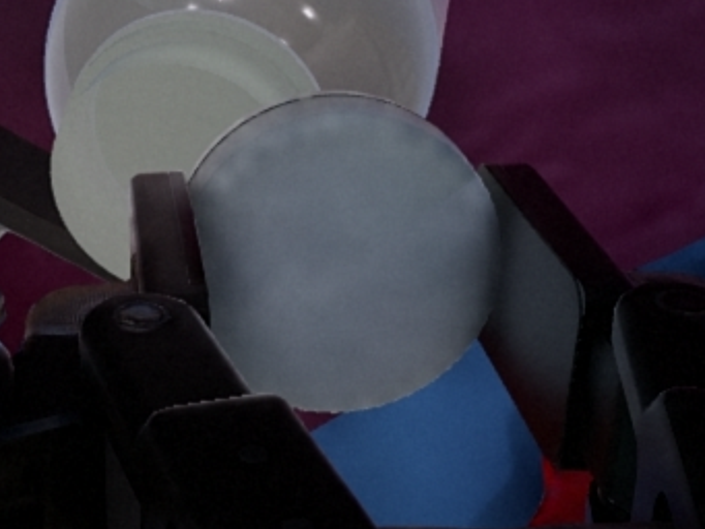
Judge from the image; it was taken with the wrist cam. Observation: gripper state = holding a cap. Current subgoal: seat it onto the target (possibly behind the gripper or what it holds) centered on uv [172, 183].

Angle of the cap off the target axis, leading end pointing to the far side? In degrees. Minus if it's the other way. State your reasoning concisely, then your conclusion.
Leading end at (326, 238)
10 mm back along its center line: (338, 266)
If it were straight, that would be at (317, 274)
The difference has a component of 13.6 px to the near side
At about 7.28 px/mm, that's 13.6 / 7.28 = 1.9 mm
Its tail end leans asin(1.9 / 10) = 11° that way, so its leading end points to the far side
Final answer: 11
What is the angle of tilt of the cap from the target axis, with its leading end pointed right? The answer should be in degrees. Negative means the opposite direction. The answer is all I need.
-11
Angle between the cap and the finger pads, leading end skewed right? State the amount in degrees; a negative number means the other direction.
2
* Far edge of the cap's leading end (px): (278, 372)
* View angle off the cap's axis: 22°
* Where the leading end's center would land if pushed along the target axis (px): (333, 208)
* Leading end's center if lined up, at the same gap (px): (157, 211)
